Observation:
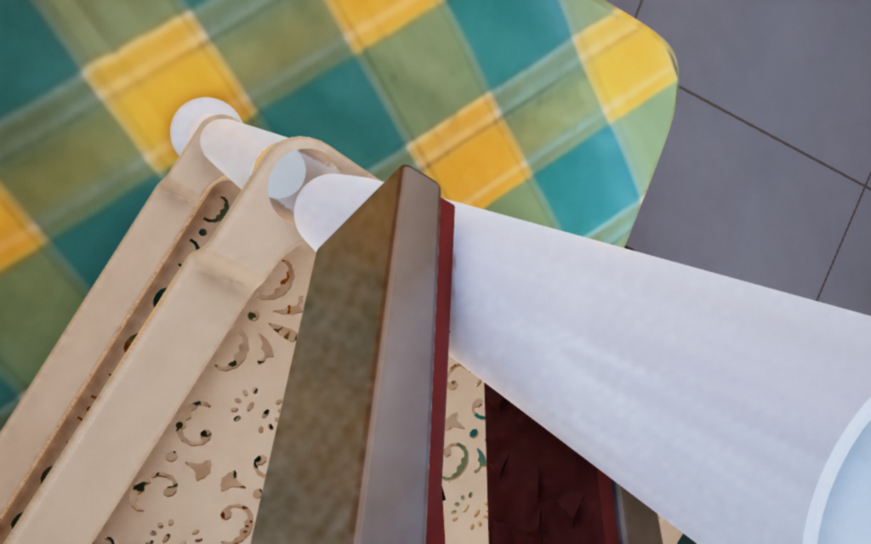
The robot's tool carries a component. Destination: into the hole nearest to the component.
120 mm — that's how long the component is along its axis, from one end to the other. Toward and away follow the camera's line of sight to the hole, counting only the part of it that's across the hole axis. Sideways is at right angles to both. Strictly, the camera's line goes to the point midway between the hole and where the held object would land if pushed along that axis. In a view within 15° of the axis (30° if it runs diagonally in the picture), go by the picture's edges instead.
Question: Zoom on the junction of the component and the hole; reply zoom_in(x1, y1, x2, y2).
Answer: zoom_in(250, 100, 460, 310)
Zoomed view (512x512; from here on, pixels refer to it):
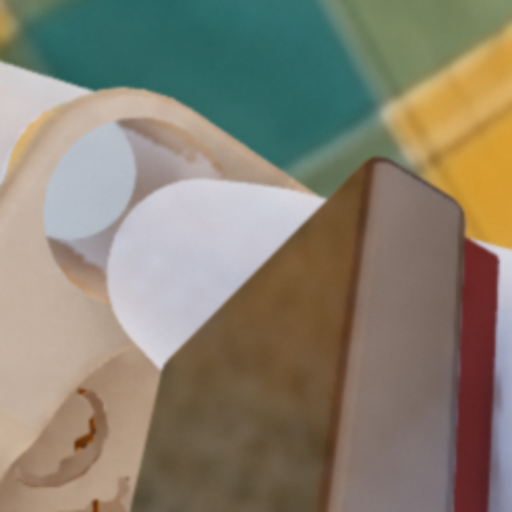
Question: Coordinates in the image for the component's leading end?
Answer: (199, 273)
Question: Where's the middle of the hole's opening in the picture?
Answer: (140, 214)
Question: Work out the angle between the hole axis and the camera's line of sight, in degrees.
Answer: 15.4°
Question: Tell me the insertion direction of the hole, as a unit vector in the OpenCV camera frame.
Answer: [-0.39, -0.23, 0.89]
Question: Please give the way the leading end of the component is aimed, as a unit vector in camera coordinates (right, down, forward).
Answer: [-0.39, -0.20, 0.90]
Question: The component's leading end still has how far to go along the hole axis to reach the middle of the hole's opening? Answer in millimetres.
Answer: 12.0 mm
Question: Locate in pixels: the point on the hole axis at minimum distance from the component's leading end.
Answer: (175, 235)
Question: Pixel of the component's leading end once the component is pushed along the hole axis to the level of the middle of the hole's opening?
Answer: (162, 250)
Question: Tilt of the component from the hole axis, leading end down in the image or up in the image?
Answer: down
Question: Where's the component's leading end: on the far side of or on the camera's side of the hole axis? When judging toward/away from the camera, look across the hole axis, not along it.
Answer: far side
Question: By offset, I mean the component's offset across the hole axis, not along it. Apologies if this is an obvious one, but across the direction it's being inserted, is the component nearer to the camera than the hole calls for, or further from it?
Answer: further
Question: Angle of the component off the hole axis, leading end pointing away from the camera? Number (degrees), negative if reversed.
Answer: +0.8
